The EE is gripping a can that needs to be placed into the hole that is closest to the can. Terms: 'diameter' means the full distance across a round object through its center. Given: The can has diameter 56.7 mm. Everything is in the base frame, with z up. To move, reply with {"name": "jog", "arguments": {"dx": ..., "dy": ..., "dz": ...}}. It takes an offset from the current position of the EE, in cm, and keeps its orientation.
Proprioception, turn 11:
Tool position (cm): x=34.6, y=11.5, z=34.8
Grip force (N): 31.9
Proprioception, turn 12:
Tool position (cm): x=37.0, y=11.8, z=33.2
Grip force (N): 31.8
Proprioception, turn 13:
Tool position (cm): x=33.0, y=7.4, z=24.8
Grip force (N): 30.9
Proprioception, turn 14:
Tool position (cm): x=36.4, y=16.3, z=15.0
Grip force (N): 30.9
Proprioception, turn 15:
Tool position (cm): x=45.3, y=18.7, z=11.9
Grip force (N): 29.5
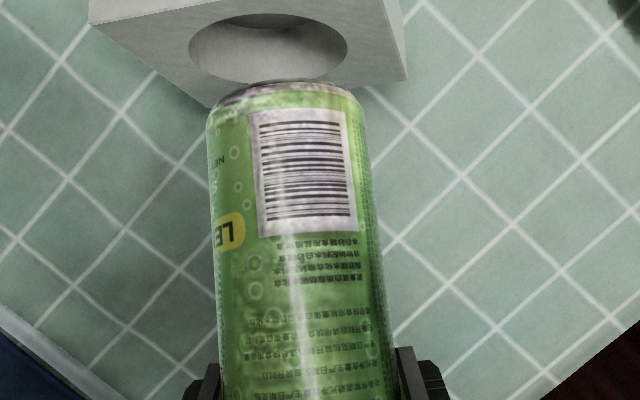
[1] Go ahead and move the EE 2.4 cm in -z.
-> {"name": "jog", "arguments": {"dx": 0.0, "dy": 0.0, "dz": -2.4}}
